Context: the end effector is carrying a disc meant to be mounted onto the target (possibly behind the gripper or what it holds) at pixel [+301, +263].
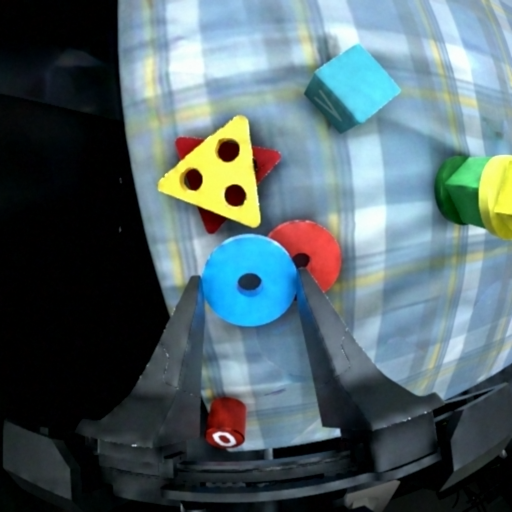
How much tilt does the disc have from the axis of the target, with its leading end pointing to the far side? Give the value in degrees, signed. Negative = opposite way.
-1

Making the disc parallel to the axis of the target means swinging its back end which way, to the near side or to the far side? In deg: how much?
1 deg to the near side
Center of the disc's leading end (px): (249, 279)
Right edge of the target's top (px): (341, 255)
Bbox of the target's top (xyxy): [259, 222, 341, 300]
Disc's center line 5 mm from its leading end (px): (249, 283)
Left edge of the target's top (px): (259, 271)
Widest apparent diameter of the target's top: 83 px
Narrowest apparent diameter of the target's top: 78 px
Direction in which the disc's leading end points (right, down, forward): [-0.05, -0.28, 0.96]
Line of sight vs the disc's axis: 22 deg
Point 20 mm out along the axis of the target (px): (307, 277)
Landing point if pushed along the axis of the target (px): (250, 270)
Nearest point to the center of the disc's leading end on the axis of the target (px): (305, 271)
